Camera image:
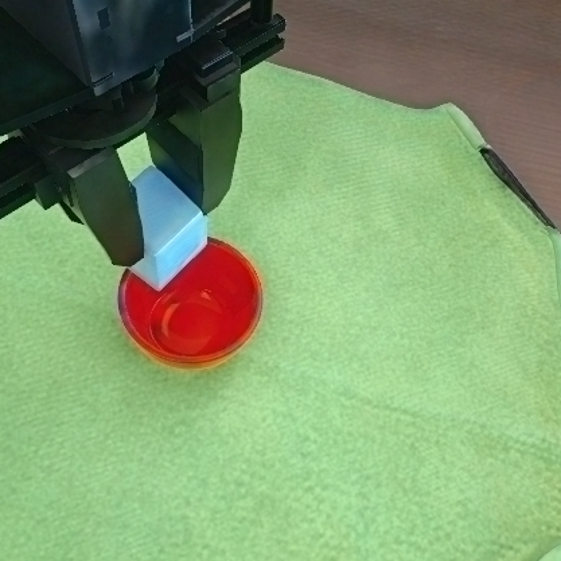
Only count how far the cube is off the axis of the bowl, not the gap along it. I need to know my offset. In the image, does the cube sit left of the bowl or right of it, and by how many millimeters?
Left of it, 11 mm

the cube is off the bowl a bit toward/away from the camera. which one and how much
away, 16 mm

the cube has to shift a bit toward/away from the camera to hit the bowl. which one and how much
toward, 16 mm
